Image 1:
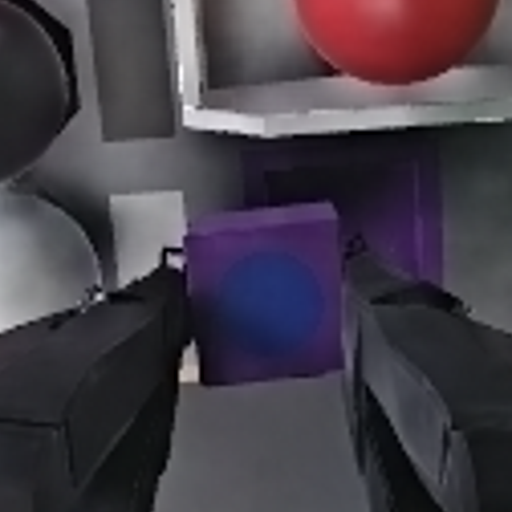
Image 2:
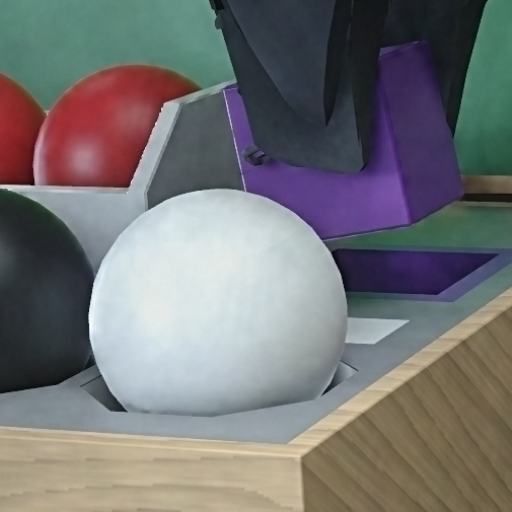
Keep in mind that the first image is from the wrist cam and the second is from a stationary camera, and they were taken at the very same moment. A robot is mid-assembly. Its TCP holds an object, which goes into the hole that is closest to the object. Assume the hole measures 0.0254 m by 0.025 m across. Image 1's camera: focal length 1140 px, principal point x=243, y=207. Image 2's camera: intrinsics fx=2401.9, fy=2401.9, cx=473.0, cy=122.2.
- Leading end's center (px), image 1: x=270, y=277
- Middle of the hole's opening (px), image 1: x=344, y=239
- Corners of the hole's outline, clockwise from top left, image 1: x=263, y=169, x=420, y=161, x=423, y=306, x=271, y=313
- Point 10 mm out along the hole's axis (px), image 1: x=347, y=259
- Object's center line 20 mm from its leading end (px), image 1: x=269, y=301
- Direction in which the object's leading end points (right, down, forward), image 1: [0.03, -0.11, 0.99]
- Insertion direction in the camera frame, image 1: [0.03, -0.28, 0.96]
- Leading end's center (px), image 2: x=363, y=224
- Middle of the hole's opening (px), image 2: x=385, y=270
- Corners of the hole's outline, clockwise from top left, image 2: x=263, y=288, x=340, y=248, x=501, y=254, x=434, y=295
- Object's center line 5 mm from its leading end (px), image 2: x=356, y=187
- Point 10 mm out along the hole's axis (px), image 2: x=381, y=199
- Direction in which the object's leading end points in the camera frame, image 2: [0.20, 0.98, 0.08]
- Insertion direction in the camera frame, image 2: [0.05, 0.99, 0.16]
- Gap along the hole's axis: 9.2 mm
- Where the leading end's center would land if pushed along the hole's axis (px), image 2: x=367, y=291
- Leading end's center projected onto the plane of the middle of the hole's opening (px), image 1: x=271, y=257
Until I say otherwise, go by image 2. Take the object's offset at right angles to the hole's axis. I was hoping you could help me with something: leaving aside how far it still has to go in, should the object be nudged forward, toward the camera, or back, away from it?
back
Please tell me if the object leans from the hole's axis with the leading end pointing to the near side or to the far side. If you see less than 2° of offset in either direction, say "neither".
Near side
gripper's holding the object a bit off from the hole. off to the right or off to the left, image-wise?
to the left
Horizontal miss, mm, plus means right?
-2.5 mm
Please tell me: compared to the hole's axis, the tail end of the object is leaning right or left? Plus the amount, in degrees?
Left, 9°
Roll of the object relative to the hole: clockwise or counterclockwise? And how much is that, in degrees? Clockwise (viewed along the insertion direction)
Counterclockwise, 3°
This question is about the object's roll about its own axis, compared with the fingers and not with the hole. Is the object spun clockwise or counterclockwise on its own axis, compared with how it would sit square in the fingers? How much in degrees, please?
Counterclockwise, 7°
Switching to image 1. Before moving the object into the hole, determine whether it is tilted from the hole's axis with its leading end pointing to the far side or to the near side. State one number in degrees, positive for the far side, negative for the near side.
10
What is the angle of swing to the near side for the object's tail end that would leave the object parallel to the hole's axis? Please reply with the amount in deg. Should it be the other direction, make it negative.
-10
